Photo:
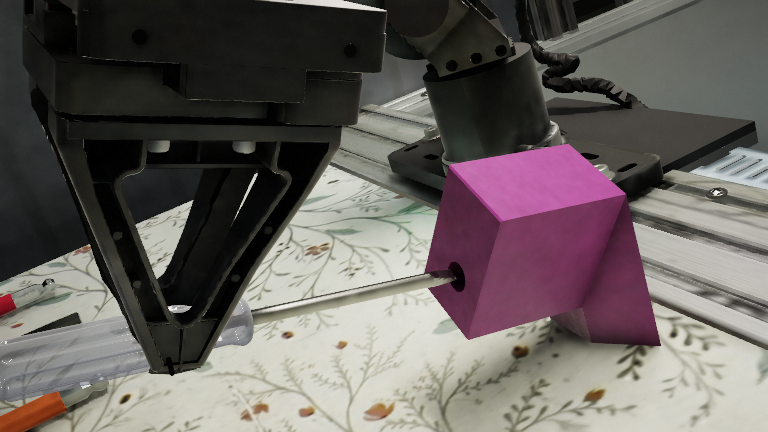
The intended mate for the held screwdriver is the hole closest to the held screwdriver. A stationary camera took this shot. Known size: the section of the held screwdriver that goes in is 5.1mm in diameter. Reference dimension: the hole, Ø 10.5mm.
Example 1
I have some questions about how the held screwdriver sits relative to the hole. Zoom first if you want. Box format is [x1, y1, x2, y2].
[370, 180, 510, 320]
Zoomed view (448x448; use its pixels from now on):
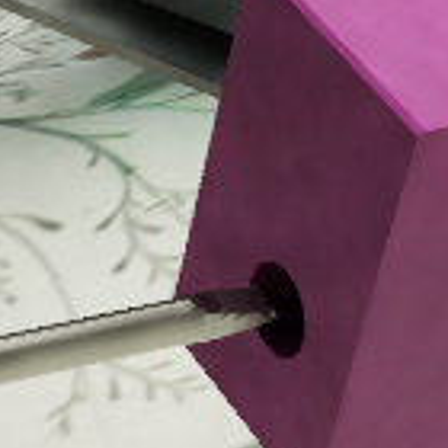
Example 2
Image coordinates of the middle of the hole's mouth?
(277, 309)
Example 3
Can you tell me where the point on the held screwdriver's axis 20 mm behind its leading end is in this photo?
(95, 339)
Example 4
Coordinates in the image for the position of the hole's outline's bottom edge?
(289, 358)
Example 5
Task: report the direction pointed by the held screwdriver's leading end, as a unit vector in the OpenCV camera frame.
[0.89, -0.15, 0.43]
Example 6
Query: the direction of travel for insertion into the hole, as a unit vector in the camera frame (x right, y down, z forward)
[0.88, -0.17, 0.45]
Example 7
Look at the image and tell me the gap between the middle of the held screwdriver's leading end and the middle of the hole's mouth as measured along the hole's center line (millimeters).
2.7
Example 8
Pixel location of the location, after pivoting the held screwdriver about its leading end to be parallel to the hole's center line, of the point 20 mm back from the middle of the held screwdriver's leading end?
(97, 343)
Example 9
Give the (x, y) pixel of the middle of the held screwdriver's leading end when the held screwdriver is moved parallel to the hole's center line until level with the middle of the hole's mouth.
(288, 297)
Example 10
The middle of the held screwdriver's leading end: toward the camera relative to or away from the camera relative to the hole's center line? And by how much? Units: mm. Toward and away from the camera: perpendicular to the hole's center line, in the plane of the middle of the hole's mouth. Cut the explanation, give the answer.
2.9 mm toward
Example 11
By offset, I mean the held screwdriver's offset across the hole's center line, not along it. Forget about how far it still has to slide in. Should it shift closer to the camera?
No
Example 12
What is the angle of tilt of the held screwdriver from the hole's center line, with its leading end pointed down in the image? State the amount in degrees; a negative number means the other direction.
1
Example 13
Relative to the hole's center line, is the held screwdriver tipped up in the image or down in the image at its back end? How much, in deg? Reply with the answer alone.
1° up
